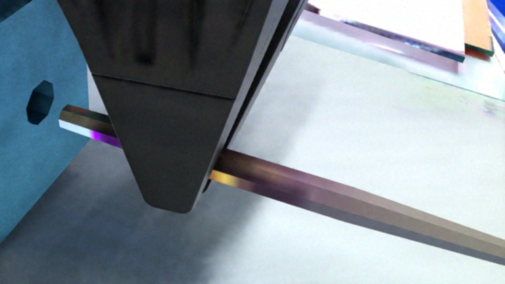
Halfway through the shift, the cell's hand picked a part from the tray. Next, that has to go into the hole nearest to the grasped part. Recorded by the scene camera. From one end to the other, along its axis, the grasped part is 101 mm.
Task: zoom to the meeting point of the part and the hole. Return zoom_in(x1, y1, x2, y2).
zoom_in(0, 40, 140, 180)
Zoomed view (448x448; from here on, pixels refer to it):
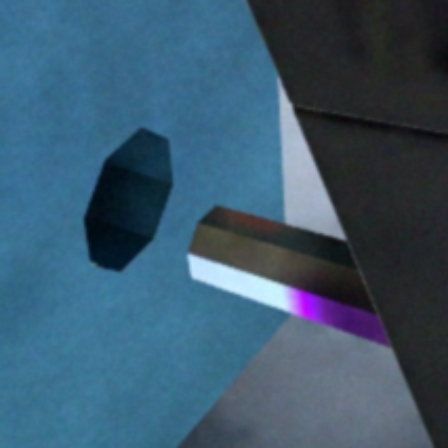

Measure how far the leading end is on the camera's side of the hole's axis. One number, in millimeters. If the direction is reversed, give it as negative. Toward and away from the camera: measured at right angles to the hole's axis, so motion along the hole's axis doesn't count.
-1.5

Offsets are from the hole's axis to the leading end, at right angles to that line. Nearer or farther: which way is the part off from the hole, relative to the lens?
Farther

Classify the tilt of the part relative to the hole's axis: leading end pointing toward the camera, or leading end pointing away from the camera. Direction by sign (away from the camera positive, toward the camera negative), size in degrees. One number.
5

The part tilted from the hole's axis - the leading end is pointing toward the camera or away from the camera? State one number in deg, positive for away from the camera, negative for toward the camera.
5

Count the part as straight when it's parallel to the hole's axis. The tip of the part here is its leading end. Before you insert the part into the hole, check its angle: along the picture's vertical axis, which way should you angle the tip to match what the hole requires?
Up

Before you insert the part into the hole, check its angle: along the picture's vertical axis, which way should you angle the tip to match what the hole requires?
Up

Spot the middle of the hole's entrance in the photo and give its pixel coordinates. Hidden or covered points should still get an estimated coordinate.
x=130, y=200

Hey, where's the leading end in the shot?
x=211, y=243

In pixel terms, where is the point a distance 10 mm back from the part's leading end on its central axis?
x=333, y=281

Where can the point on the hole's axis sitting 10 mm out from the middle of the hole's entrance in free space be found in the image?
x=254, y=243

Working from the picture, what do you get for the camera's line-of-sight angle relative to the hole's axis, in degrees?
62°

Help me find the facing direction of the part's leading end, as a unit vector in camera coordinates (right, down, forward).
[-0.94, -0.28, 0.20]

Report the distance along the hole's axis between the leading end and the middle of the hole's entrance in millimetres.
6.2 mm

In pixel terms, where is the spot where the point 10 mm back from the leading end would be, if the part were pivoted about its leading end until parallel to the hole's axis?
x=336, y=287

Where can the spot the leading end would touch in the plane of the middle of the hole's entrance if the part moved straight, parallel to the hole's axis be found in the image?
x=135, y=217

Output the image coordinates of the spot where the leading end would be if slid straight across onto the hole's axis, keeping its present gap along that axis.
x=207, y=227
